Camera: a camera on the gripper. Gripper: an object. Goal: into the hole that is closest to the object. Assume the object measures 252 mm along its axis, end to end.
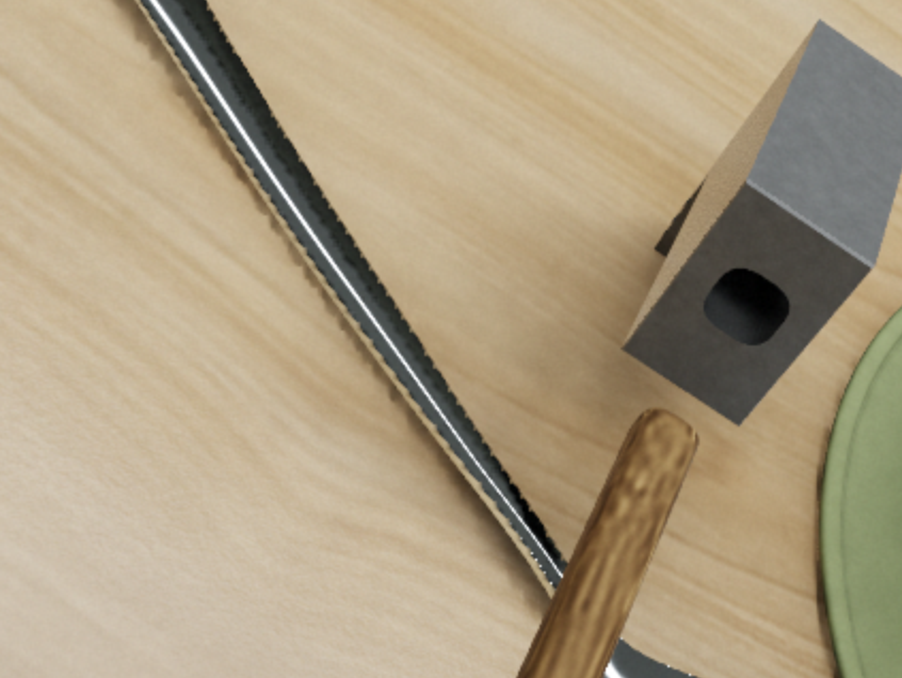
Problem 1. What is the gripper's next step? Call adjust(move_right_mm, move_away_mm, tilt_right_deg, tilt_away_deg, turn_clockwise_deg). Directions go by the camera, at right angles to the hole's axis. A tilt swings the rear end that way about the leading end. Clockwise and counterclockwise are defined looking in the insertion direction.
adjust(3.1, -3.3, 0, 0, 0)
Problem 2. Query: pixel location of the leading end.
(664, 436)
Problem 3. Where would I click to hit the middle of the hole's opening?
(746, 307)
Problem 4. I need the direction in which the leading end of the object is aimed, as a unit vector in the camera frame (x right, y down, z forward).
[0.27, -0.57, 0.77]
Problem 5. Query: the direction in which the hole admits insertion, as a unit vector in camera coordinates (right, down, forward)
[0.27, -0.58, 0.77]
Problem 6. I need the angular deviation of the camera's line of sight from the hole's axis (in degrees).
32°
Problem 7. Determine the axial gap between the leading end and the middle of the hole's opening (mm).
26 mm
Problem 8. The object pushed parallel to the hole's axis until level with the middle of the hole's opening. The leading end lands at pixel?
(713, 319)
